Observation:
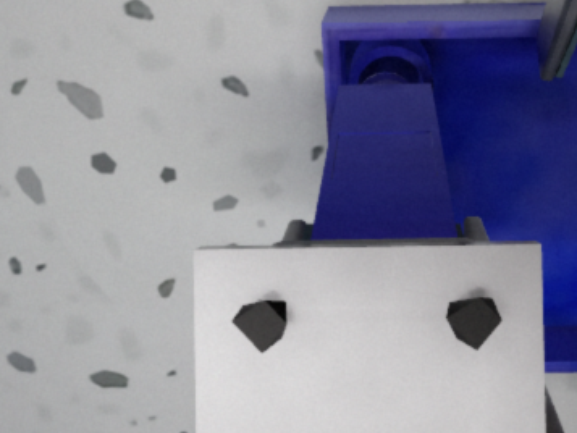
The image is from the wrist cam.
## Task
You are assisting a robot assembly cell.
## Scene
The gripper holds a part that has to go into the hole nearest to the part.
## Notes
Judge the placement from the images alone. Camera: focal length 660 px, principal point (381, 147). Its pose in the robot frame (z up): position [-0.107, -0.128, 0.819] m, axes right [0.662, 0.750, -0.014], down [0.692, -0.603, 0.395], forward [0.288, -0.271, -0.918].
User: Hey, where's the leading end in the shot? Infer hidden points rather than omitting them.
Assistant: (386, 97)
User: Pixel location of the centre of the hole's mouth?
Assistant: (390, 88)
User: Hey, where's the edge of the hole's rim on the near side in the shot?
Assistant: (391, 55)
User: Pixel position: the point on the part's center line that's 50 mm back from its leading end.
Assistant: (386, 160)
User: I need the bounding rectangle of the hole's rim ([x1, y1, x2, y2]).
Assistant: [357, 55, 424, 119]
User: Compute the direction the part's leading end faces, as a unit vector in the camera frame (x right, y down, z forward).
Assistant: [0.01, -0.44, 0.90]
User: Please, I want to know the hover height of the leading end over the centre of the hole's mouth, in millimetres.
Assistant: 8 mm
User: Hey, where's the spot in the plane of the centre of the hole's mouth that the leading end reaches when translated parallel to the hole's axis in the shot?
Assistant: (386, 90)
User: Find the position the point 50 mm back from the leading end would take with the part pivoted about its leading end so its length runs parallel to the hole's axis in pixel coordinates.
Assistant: (384, 152)
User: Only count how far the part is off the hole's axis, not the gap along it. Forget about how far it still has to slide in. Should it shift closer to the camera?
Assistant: Yes
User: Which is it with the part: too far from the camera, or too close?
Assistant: Too far from the camera, 1 mm.
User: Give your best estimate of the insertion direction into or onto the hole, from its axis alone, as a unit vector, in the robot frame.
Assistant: [0.00, 0.00, -1.00]
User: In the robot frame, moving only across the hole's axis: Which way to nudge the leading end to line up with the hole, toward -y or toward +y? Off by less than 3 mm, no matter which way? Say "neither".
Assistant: neither
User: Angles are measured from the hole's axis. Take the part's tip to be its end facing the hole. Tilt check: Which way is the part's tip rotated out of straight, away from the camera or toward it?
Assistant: The tip is rotated 2.9° toward the camera.
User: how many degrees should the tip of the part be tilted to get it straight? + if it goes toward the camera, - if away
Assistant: -2.9°
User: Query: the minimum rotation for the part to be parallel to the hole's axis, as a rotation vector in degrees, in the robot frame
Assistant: [-2, -2, 0]
